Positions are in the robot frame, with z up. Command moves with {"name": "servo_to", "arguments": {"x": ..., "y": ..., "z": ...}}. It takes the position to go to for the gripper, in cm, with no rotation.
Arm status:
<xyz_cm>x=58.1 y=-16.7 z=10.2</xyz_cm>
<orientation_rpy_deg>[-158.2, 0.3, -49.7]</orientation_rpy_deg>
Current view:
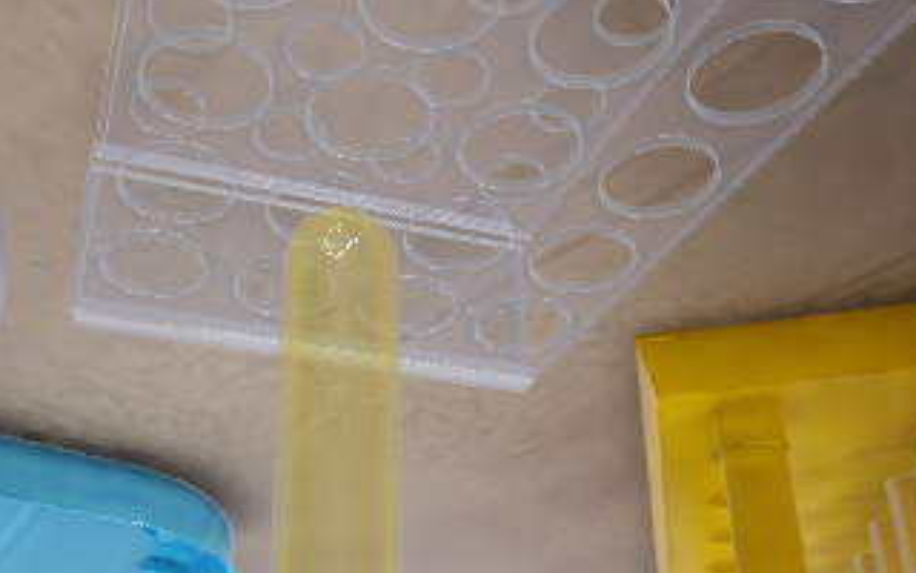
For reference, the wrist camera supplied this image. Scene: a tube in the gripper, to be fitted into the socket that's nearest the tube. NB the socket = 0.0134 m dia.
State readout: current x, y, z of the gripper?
x=58.1 y=-16.7 z=10.2

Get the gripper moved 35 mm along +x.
{"name": "servo_to", "arguments": {"x": 61.6, "y": -16.7, "z": 10.2}}

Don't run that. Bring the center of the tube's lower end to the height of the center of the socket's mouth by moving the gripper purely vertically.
{"name": "servo_to", "arguments": {"x": 58.1, "y": -16.7, "z": 8.8}}
